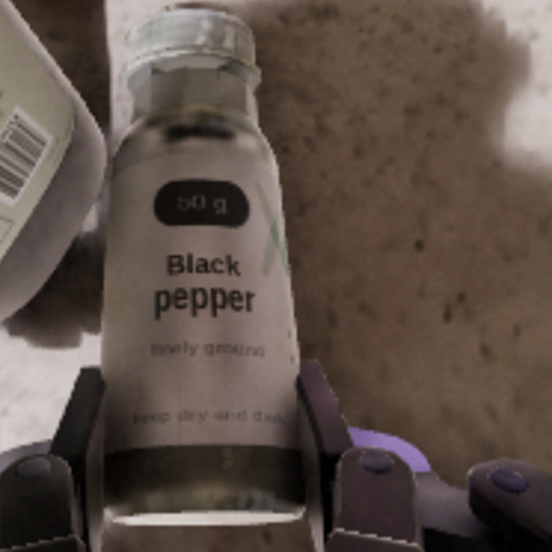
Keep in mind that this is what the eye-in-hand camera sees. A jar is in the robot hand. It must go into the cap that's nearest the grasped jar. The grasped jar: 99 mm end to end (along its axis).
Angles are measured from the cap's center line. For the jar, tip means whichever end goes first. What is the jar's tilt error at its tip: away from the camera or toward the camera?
The tip is off by 11° away from the camera.
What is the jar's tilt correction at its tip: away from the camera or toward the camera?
The tip needs 11° toward the camera.
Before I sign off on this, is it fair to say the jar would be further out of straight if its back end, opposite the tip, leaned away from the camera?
No
